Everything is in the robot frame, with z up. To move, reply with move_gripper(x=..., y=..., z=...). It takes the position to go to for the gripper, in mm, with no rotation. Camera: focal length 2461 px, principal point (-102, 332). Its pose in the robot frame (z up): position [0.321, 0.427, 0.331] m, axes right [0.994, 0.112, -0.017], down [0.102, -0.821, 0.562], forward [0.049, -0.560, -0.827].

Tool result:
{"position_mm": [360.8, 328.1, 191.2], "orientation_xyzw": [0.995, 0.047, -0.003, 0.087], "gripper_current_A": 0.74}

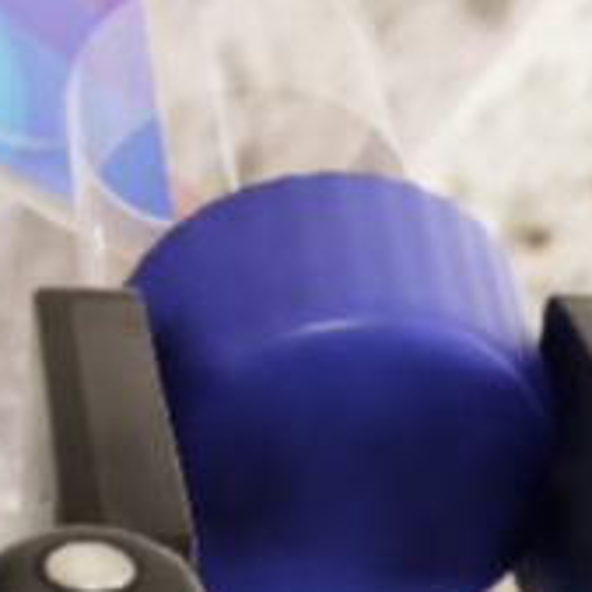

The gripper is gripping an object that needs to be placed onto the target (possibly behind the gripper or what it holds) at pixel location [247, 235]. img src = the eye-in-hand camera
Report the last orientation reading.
[0.995, 0.047, -0.003, 0.087]
